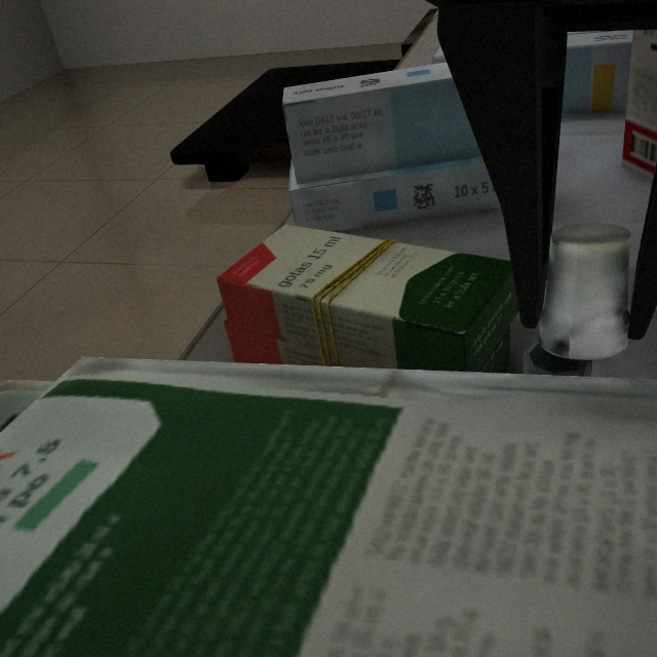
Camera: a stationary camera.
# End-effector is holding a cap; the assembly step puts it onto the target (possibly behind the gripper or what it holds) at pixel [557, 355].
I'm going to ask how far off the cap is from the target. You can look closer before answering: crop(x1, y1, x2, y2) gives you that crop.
crop(427, 170, 657, 400)
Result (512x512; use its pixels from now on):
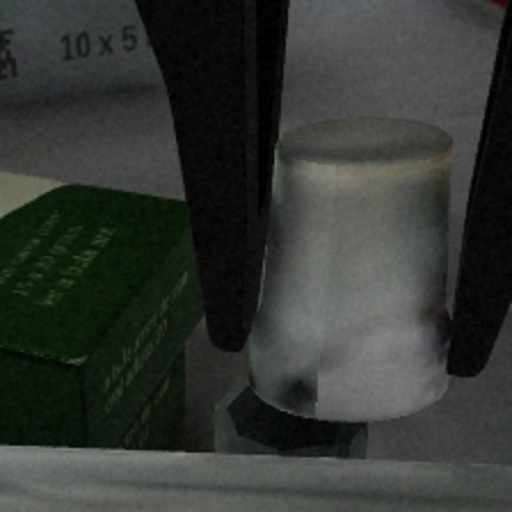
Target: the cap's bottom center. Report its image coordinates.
x=346, y=383
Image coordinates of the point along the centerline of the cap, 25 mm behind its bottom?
x=361, y=178
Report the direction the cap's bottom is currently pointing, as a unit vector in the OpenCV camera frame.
[0.08, 0.90, 0.42]
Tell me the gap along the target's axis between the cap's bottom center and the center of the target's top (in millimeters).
5 mm
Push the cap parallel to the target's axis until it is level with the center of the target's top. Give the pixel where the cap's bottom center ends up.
x=344, y=416
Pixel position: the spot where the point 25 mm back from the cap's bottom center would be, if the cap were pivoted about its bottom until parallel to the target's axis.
x=358, y=196
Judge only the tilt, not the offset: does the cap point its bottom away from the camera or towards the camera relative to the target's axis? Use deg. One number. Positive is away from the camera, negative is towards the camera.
-10.4
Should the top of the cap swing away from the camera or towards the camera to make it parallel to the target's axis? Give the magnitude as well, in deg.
towards, 10.4°
